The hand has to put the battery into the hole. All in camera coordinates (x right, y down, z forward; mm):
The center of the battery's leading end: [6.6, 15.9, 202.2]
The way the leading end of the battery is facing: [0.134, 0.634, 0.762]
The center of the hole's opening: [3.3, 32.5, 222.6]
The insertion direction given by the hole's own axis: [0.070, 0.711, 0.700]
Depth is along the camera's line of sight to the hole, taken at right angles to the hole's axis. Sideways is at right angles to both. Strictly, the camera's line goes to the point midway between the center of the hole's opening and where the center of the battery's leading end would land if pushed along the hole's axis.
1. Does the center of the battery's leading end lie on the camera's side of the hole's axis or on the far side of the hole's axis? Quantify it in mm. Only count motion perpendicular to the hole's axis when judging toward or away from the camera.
3 mm to the camera's side
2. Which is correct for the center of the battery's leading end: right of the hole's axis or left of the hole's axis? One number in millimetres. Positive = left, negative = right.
-5
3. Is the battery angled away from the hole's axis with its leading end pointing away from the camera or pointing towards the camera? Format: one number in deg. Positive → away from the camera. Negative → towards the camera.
+5
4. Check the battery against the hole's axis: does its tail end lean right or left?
left
